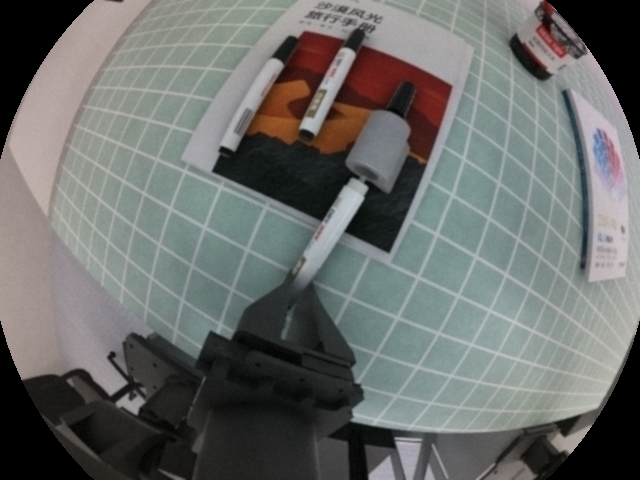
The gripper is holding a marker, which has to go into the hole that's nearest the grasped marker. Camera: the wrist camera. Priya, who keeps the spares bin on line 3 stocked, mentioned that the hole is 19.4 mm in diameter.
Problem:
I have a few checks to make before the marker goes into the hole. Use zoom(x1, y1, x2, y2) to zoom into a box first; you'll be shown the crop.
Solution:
zoom(280, 140, 390, 250)
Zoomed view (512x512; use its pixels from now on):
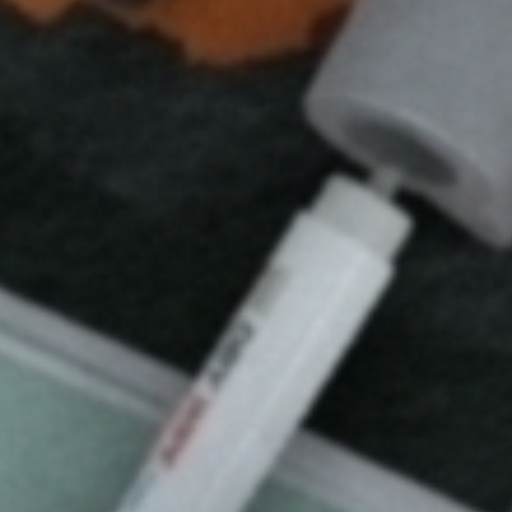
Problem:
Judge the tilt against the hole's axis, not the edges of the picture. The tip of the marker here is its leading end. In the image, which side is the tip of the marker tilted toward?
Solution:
Right
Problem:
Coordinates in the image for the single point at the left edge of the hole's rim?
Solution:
[340, 123]
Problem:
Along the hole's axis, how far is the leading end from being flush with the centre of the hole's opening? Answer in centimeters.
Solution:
0.20 cm
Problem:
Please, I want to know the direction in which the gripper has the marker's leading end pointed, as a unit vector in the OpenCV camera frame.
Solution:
[0.51, -0.83, -0.21]
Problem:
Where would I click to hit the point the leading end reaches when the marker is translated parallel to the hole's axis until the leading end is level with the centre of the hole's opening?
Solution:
[399, 153]
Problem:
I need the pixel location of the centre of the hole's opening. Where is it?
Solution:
[400, 152]
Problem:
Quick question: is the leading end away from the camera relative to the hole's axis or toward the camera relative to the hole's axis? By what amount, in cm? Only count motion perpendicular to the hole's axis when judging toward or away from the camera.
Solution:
Can't tell exactly from this view: somewhere between 0.70 cm toward and 0.40 cm away. A closer look or another angle would help.
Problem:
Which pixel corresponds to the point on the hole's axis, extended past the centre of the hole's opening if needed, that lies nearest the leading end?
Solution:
[394, 164]
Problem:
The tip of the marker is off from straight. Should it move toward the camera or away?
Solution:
away
